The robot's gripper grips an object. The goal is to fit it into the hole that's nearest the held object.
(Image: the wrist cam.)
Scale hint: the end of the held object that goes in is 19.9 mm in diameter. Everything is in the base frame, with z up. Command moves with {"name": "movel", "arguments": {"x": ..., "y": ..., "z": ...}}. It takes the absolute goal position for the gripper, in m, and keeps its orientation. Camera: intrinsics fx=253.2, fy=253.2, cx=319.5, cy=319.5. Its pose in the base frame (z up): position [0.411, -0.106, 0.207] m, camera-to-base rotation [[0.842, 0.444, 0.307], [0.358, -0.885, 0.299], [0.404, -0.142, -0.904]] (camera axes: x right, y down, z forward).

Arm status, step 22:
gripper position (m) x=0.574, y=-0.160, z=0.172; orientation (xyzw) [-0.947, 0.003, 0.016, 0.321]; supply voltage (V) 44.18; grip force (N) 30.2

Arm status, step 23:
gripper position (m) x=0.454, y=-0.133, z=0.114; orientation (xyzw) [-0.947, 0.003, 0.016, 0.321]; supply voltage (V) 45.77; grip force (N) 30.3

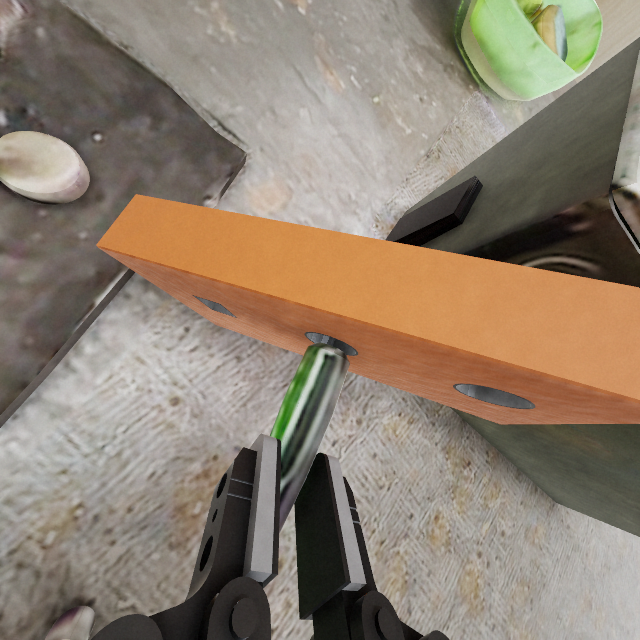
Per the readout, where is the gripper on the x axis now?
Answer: 0.454 m
